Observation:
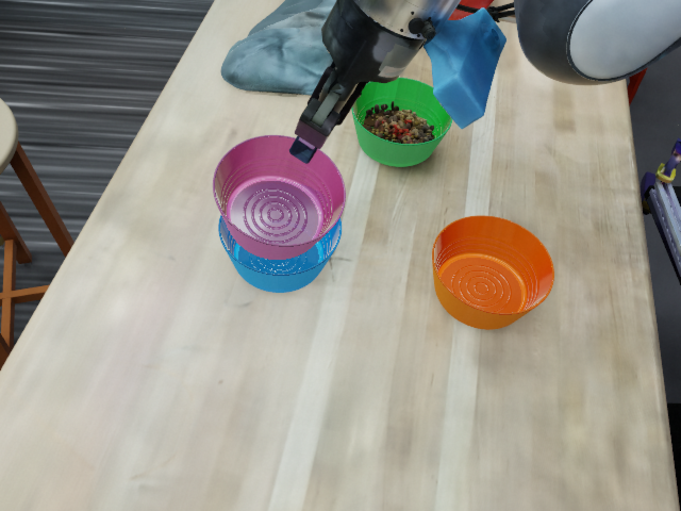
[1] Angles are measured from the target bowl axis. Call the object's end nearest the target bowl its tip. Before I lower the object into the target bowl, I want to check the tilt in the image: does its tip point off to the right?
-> No
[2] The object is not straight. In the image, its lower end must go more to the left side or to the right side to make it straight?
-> right
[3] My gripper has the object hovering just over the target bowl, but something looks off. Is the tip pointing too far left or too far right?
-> Too far left.
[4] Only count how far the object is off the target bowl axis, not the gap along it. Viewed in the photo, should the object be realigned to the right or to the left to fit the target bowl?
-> Right
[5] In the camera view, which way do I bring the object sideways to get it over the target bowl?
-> To the right
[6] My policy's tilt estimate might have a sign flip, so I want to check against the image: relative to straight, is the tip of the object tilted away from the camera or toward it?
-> The tip is tilted away from the camera.
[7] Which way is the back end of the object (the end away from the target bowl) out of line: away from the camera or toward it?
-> Toward it
